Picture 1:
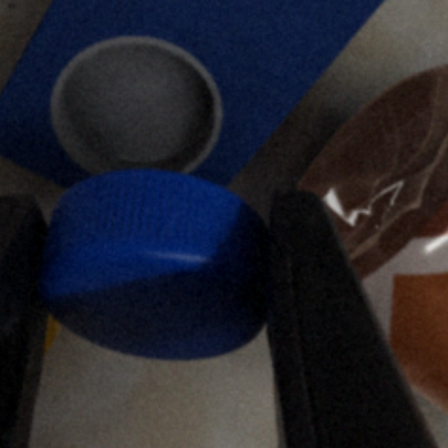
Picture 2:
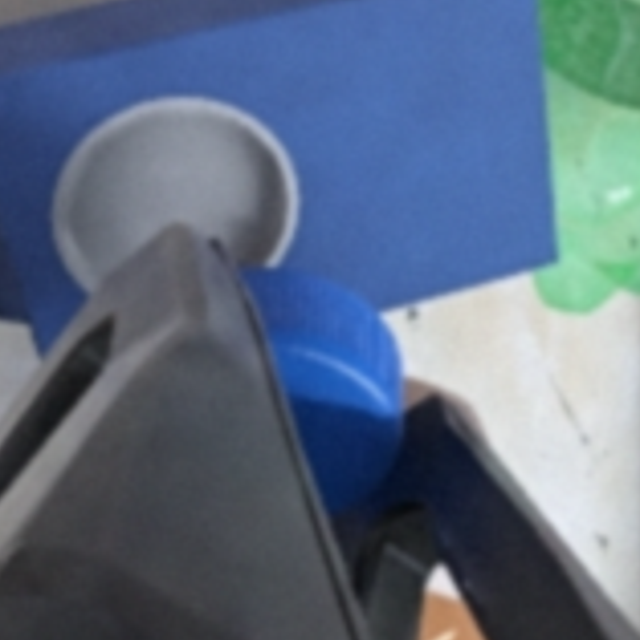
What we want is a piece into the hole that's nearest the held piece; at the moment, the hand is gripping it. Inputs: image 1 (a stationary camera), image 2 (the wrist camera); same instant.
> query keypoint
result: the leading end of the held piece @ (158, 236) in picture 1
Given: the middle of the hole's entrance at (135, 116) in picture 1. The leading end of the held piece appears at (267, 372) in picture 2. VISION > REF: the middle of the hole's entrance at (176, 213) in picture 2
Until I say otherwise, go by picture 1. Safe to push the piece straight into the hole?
Not yet. Tilt the piece's back end 3° to the right and 17° nearer to the camera, pivoting on its leading end. Move the piece 5.2 mm to the left and 1.9 mm further from the camera. Then push it straight in.

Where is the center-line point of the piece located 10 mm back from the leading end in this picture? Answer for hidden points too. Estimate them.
(149, 307)

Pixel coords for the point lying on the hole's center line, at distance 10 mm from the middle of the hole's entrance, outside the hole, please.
(132, 144)

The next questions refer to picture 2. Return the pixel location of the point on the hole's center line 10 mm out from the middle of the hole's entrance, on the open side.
(188, 248)

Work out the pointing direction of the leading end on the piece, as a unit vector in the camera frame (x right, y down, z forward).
[0.01, -0.47, 0.88]

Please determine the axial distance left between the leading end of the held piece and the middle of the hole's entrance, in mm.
35.4 mm

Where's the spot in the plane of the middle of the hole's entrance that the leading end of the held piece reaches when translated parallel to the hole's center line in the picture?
(211, 230)

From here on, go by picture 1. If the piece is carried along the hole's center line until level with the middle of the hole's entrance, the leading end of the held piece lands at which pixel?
(163, 109)
